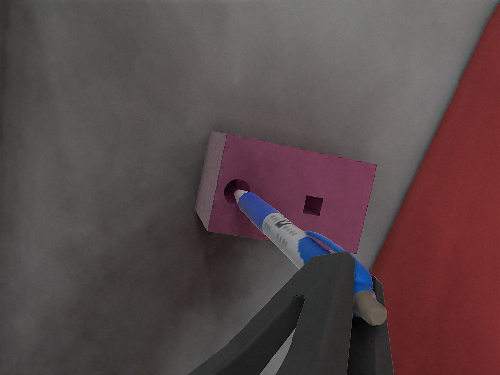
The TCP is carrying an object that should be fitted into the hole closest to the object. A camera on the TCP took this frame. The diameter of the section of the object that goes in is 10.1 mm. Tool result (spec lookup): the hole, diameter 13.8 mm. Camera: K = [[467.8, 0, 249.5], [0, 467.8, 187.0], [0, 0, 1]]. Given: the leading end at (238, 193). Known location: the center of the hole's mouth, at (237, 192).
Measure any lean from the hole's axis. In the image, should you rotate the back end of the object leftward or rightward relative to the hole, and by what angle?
Leftward, 1.9°

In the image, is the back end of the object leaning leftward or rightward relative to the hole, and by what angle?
Rightward, 1.9°

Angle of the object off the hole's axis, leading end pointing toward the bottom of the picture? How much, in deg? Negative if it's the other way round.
-2.5

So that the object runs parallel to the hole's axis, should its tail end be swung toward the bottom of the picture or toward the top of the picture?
up

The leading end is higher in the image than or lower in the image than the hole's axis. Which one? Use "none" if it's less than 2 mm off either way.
none

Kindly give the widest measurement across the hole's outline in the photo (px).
28

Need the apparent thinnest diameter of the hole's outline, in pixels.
26

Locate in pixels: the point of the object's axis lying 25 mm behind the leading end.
(251, 204)

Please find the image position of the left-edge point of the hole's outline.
(223, 193)

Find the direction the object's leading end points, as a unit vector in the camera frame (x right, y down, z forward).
[-0.25, -0.18, 0.95]

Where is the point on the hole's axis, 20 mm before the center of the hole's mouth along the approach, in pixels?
(245, 198)

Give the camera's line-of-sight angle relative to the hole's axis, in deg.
14.0

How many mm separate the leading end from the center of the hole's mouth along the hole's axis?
Can't tell exactly from nearly end-on: about 0 to 17 mm. A look from the side would settle it.

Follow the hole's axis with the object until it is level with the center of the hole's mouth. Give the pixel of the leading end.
(237, 192)

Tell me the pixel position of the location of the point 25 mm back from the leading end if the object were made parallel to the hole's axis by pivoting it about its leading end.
(249, 202)
